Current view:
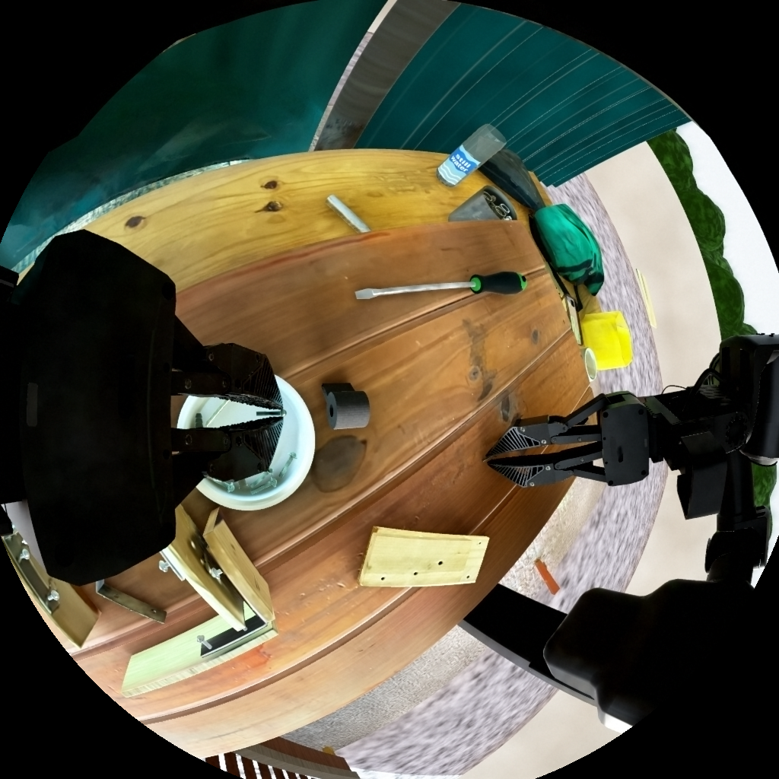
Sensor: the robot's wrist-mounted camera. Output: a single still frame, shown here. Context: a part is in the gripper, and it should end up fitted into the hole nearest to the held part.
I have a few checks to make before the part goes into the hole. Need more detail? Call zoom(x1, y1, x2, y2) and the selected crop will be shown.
zoom(240, 350, 360, 470)
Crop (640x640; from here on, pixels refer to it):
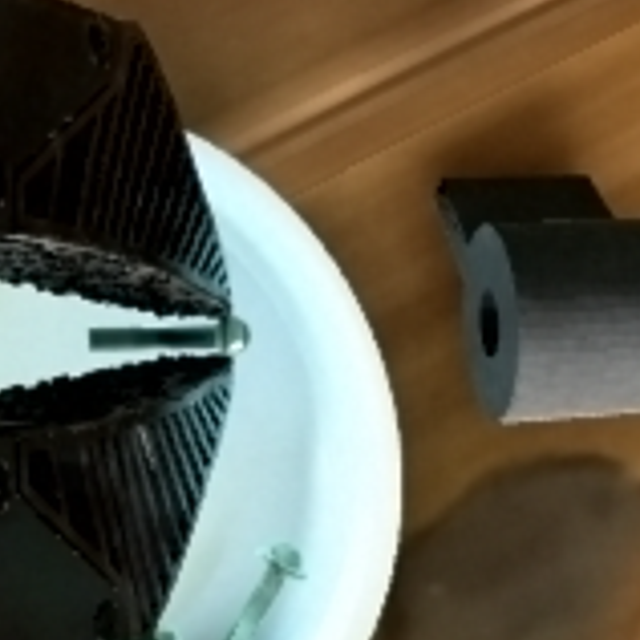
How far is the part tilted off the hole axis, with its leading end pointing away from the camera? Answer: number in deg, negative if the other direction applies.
-13
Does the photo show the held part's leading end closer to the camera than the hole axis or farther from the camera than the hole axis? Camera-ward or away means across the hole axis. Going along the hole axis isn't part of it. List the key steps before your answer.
Leading end at (250, 334), hole at (489, 322)
Gap along the axis ≈ 31.7 mm
Pushed straight in, it lands at (472, 324)
Its miss has a component of 16.4 px farther from the camera
Scale that way ≈ 1.93 px/mm
Offset = 16.4 / 1.93 = 8.5 mm
Answer: Farther
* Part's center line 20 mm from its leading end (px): (108, 339)
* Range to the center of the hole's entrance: 20.9 cm
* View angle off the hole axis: 74°
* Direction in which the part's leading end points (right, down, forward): [0.97, -0.03, 0.26]
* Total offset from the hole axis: 8.5 mm
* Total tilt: 13°
